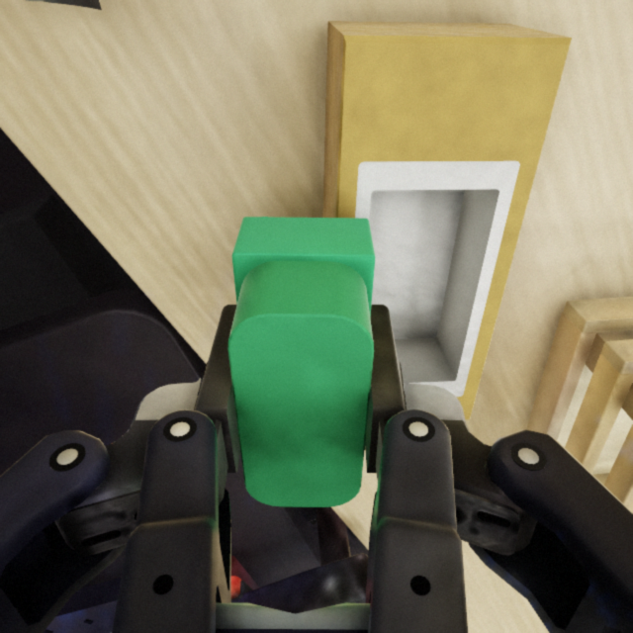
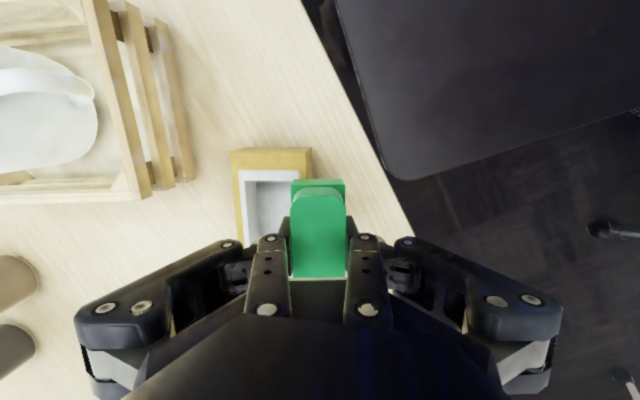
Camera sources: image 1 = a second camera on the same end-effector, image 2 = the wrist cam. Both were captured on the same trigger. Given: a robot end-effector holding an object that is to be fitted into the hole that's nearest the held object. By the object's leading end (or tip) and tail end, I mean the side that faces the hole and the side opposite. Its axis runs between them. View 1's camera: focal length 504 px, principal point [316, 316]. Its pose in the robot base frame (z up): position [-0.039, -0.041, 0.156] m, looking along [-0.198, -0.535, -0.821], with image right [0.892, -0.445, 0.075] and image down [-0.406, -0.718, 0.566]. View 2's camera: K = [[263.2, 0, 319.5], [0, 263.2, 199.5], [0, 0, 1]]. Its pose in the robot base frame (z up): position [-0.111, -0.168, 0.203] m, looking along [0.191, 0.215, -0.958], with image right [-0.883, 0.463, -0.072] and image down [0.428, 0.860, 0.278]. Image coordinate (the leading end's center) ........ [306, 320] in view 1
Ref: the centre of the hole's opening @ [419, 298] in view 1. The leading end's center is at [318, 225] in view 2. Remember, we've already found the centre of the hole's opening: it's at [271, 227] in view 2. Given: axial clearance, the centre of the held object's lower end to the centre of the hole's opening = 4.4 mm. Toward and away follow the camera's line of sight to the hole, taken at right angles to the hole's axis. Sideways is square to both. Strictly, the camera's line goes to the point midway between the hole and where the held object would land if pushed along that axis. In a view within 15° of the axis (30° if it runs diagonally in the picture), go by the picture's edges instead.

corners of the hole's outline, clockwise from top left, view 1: [371, 190], [500, 189], [455, 380], [355, 384]
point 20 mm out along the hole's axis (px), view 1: [438, 340]
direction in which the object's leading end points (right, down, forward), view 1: [0.01, -0.59, 0.81]
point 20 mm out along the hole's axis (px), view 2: [263, 239]
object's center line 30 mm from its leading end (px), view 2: [318, 244]
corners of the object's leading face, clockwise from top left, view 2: [293, 179], [342, 178], [341, 267], [296, 268]
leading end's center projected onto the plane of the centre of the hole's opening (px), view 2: [318, 223]
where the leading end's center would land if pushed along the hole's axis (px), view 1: [305, 312]

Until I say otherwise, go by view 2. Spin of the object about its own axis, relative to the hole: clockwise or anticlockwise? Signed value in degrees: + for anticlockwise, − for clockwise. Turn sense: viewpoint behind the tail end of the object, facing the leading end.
+1

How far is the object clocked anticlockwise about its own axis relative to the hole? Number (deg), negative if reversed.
+1

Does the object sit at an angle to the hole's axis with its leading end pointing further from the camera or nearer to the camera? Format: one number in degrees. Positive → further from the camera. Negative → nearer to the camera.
+3

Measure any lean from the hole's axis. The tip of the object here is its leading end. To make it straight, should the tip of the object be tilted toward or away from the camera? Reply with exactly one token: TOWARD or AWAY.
TOWARD

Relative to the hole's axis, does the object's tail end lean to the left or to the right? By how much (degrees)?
right, 4 degrees

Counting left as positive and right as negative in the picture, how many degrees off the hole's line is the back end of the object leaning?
-4°

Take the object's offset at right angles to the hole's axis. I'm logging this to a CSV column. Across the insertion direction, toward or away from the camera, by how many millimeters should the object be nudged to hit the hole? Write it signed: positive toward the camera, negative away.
-16.6

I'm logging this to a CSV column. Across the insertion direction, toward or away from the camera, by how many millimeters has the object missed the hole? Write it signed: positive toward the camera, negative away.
16.6

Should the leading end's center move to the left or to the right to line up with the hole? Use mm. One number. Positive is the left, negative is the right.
+28.6

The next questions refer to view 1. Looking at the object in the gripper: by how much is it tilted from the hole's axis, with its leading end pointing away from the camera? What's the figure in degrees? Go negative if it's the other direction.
0
